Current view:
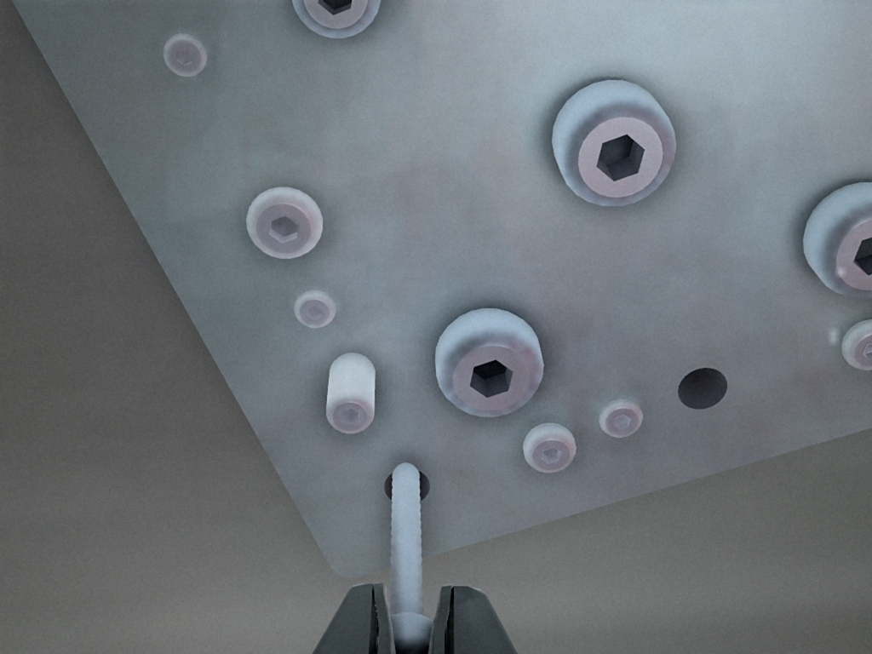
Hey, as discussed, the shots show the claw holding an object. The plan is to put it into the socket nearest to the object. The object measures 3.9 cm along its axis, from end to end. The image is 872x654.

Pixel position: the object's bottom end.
(405, 472)

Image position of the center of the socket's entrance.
(407, 486)

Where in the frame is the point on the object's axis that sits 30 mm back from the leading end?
(406, 616)

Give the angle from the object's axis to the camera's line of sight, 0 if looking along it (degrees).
28 degrees

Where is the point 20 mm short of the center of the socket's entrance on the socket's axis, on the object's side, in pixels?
(409, 598)

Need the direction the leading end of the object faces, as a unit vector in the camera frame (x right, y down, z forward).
[-0.03, -0.35, 0.94]

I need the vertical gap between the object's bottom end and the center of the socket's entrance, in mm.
1.5 mm

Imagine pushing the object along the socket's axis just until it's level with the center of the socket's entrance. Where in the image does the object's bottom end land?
(405, 465)

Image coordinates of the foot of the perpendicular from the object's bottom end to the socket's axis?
(407, 494)

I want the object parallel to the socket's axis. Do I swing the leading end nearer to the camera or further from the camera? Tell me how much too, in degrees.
Nearer, 10 degrees

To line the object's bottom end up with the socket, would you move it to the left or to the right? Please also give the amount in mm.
Right, 0.1 mm

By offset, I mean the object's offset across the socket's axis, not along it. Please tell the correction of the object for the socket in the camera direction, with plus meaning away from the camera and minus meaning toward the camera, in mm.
+3.5 mm

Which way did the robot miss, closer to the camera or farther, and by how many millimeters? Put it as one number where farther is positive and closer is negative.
-3.5 mm
